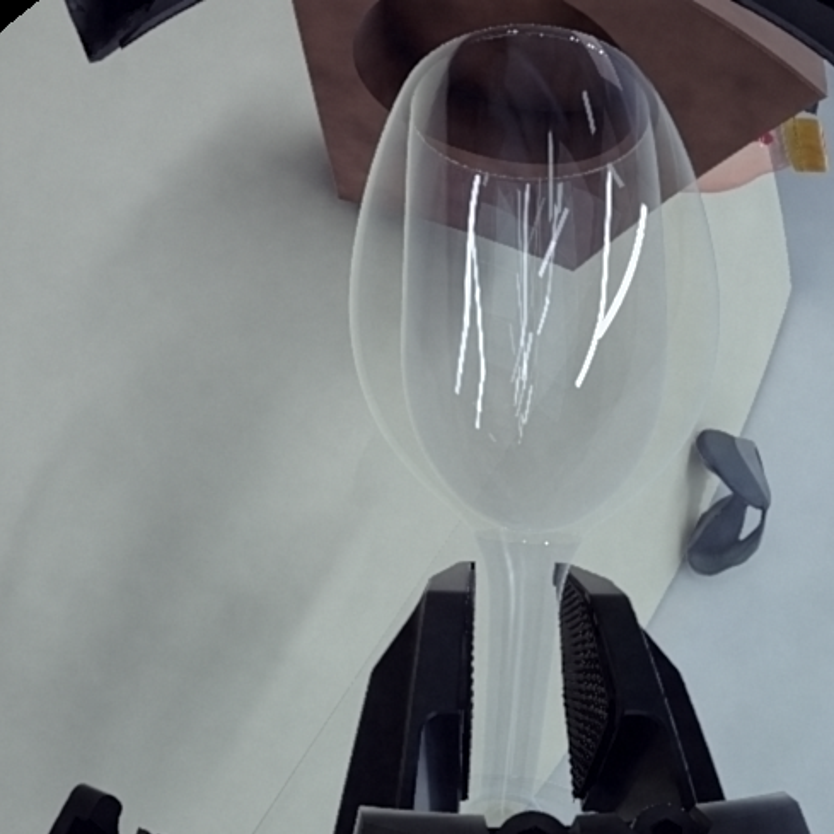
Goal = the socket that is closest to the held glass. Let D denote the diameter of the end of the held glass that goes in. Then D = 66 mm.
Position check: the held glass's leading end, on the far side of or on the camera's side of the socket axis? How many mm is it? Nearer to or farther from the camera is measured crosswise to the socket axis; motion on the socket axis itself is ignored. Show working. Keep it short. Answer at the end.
Leading end at (530, 115), socket at (491, 84)
Gap along the axis ≈ 8.5 mm
Pushed straight in, it lands at (539, 92)
Its miss has a component of 7.4 px towards the camera
Scale that way ≈ 2.53 px/mm
Offset = 7.4 / 2.53 = 2.9 mm
Answer: 2.9 mm to the camera's side
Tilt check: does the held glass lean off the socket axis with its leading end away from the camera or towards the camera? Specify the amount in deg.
6° away
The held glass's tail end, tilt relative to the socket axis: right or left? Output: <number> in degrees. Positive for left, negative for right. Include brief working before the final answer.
Leading end at (530, 115)
50 mm back along its center line: (534, 299)
If it were straight, that would be at (467, 292)
The difference has a component of 62.8 px right
At about 5.11 px/mm, that's 62.8 / 5.11 = 12.3 mm
Its tail end leans asin(12.3 / 50) = 14° that way, so its leading end points left
Answer: -14
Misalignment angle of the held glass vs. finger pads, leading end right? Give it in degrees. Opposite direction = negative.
+1
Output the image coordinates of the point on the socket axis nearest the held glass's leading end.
(481, 106)
